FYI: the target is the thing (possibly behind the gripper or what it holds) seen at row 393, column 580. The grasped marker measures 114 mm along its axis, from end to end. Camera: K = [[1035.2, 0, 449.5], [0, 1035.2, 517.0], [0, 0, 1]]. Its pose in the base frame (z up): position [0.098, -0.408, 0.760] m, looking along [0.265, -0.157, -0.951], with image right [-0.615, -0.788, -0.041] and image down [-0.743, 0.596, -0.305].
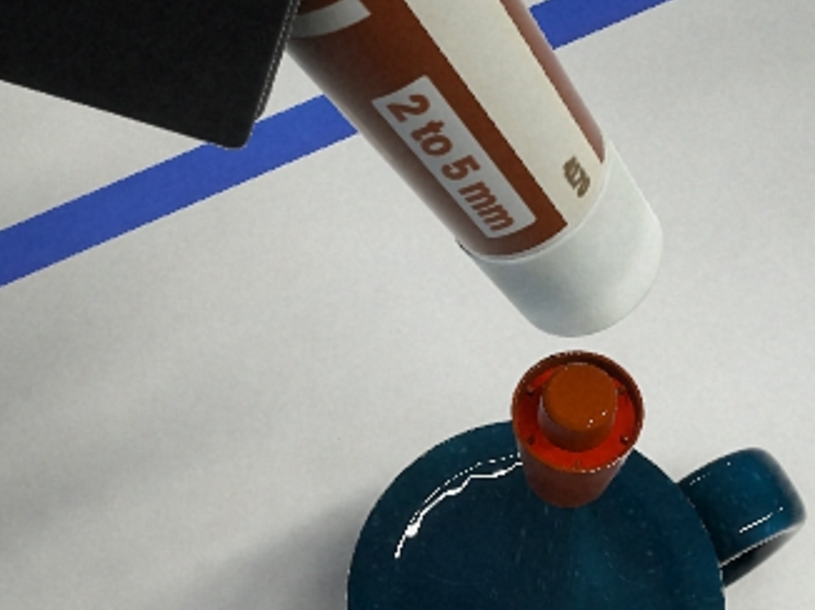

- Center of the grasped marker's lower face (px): [587, 266]
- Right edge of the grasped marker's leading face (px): [664, 258]
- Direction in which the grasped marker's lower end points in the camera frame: [0.49, 0.31, 0.81]
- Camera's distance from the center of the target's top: 14.4 cm
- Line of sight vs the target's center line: 25.0 degrees
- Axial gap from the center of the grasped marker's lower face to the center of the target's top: 27.0 mm
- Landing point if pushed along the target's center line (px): [571, 371]
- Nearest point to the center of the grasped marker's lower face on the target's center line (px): [599, 293]
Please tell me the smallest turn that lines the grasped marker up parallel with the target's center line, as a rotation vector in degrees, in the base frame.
[19, -19, 0]
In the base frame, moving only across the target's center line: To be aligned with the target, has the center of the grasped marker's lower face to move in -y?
No
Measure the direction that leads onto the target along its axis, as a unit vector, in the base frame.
[0.00, 0.00, -1.00]
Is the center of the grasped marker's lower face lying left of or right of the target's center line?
Left
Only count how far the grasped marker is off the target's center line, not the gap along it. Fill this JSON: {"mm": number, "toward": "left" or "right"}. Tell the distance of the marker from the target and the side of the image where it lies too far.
{"mm": 1.7, "toward": "left"}
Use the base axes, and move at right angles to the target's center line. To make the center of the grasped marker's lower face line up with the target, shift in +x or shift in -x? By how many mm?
-x, 3.4 mm
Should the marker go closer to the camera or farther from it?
Closer
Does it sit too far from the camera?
Yes.
